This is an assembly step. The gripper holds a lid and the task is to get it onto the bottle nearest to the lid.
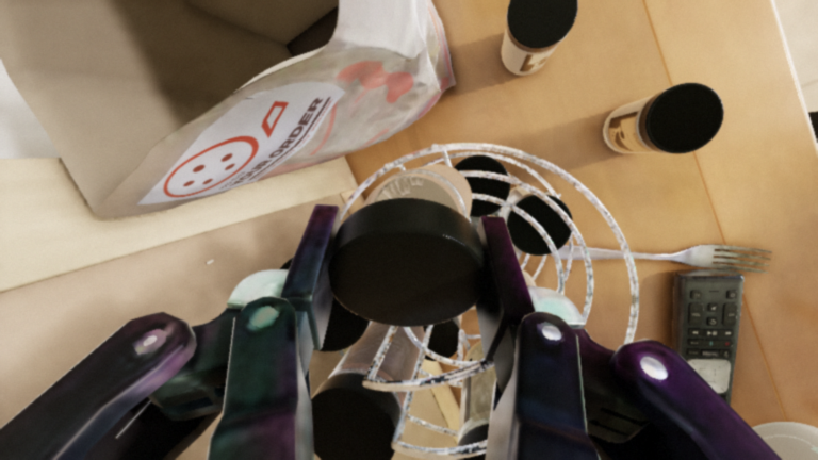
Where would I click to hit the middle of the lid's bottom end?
(407, 254)
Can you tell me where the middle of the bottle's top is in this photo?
(414, 222)
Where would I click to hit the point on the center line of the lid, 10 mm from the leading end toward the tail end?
(406, 280)
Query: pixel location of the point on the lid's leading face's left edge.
(336, 258)
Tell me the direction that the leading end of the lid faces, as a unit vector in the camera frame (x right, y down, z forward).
[0.02, -0.70, 0.72]
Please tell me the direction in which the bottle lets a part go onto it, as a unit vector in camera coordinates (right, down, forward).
[0.20, -0.21, 0.96]
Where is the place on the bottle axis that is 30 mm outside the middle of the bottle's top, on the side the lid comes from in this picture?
(398, 238)
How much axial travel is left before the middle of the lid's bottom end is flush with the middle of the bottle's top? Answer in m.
Can't tell exactly when looking along the axis: about 0.033 to 0.048 m. A side view would help.
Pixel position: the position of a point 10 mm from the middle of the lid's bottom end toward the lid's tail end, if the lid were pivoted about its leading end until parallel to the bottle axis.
(400, 264)
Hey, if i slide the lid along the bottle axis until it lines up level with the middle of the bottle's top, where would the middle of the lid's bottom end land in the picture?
(425, 229)
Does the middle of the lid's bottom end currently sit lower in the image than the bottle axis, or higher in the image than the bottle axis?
Lower
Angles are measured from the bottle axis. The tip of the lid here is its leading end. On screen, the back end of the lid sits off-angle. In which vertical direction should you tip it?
Up
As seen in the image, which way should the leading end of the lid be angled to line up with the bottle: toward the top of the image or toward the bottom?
bottom
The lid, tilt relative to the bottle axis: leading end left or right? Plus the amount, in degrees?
Left, 8°
